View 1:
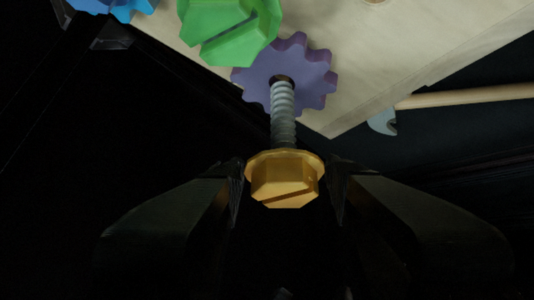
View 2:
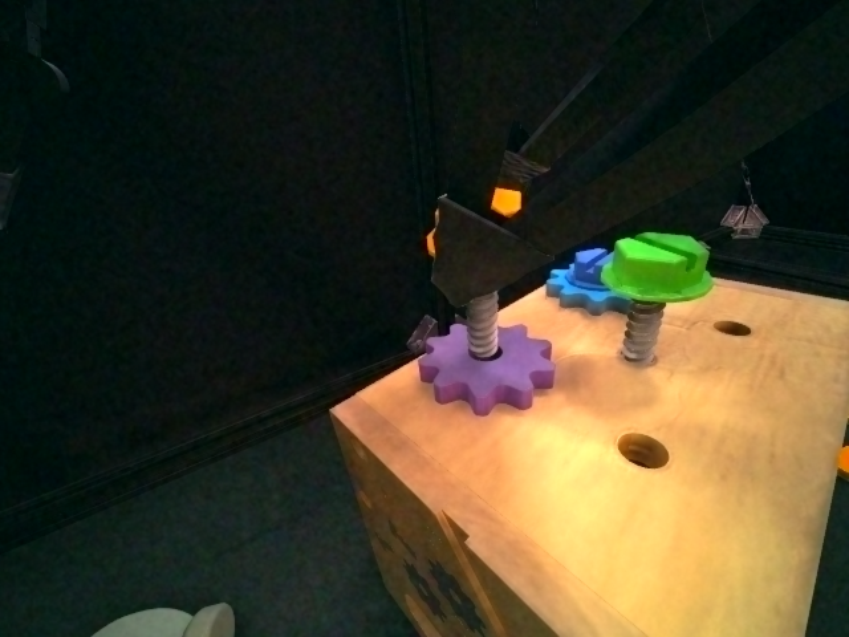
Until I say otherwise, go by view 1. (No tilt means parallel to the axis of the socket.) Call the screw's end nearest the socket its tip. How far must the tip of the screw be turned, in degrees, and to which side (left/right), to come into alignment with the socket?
10 degrees, right
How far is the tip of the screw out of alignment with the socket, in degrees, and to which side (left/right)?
10 degrees, left
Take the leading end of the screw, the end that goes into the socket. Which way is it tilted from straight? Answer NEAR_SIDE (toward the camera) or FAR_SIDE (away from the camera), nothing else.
FAR_SIDE
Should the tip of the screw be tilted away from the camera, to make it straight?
No
